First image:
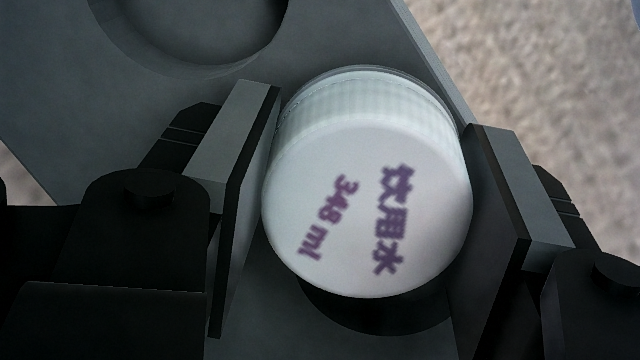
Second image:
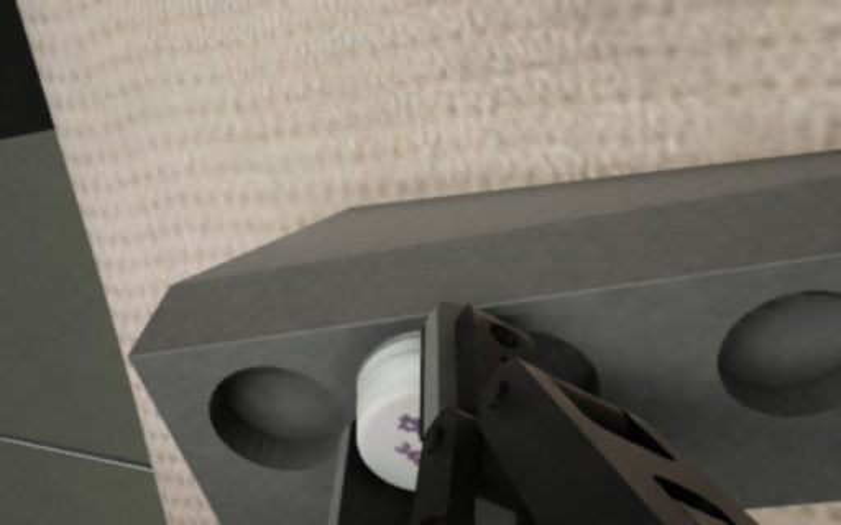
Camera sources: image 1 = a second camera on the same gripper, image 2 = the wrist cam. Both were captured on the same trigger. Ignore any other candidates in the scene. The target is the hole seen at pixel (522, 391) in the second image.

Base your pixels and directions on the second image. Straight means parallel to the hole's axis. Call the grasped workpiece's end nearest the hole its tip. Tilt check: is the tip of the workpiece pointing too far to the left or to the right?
left
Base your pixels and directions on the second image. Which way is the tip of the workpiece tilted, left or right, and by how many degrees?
Left, 5 degrees
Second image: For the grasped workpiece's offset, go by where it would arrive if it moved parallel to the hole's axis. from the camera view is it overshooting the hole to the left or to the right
to the left
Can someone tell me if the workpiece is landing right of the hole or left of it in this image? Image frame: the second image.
It's landing left of it.
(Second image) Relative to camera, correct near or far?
Far
